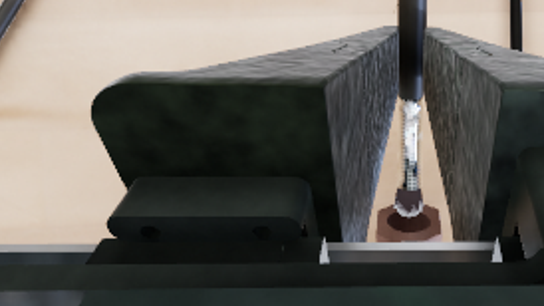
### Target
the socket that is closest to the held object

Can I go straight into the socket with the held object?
No. Swing the held object's tail end 8.6 degrees to the far side, pivoting on its leading end. Then push it straight in.
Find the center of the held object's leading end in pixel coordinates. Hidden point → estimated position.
(409, 216)
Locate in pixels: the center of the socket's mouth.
(408, 221)
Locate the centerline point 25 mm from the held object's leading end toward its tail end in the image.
(409, 165)
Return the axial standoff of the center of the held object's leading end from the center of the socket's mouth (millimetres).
2.0
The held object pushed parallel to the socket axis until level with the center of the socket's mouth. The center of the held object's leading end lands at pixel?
(409, 220)
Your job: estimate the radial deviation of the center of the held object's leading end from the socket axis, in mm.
0.6
